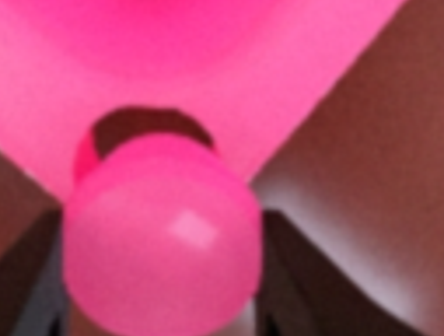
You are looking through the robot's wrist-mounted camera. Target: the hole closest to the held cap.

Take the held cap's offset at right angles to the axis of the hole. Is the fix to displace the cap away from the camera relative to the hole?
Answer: No

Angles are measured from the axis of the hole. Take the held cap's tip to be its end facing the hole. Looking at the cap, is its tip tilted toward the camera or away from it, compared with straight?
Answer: toward

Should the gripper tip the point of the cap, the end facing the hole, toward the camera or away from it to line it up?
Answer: Away from it

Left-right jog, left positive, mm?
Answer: 3 mm

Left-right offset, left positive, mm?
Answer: -3 mm
